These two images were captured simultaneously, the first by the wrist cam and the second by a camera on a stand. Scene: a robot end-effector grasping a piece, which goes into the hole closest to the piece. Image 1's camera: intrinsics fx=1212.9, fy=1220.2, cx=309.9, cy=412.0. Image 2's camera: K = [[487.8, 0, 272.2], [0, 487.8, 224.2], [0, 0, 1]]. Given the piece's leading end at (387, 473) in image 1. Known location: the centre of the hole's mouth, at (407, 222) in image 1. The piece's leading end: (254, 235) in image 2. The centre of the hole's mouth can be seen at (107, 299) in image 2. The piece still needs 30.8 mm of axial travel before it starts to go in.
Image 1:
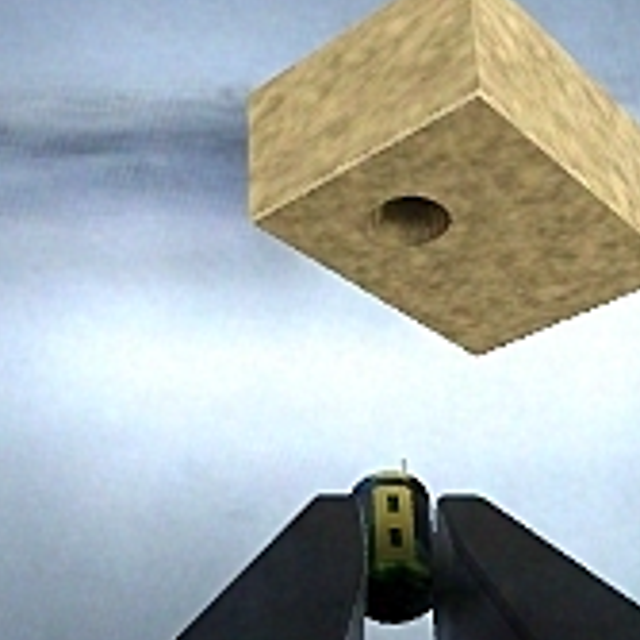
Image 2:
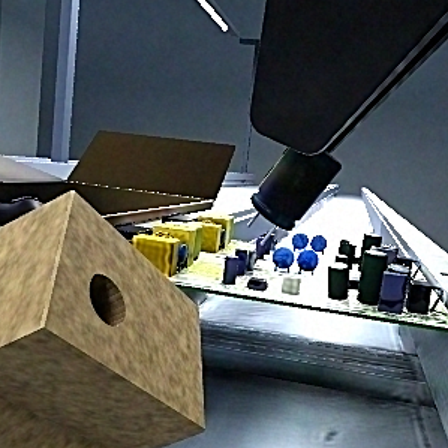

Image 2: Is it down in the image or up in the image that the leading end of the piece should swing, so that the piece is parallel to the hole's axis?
up
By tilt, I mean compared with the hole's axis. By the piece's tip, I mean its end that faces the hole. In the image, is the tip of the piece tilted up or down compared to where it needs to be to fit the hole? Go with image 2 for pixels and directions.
down
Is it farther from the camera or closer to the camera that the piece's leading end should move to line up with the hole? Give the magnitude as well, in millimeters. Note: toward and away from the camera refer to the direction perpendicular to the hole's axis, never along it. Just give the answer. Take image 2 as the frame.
4 mm farther
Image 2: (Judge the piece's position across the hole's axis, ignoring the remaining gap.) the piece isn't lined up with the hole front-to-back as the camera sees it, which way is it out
forward, toward the camera
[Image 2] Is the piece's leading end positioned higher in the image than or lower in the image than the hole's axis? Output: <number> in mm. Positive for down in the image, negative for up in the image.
0
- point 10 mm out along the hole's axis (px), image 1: (413, 298)
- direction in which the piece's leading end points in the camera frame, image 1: [0.01, -0.61, 0.79]
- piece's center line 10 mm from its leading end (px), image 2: (292, 187)
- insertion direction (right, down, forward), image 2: [-0.89, 0.41, 0.20]
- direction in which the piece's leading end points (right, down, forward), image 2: [-0.61, 0.76, 0.23]
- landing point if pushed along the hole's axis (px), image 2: (96, 307)
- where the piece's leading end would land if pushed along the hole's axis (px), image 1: (372, 225)
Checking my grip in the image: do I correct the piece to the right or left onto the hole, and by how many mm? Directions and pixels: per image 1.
Right, 4 mm
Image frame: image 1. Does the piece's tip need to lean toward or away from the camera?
It needs to lean toward the camera.
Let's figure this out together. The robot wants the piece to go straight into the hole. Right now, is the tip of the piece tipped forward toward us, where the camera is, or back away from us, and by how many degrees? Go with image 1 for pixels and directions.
Back away from us, 26 degrees.
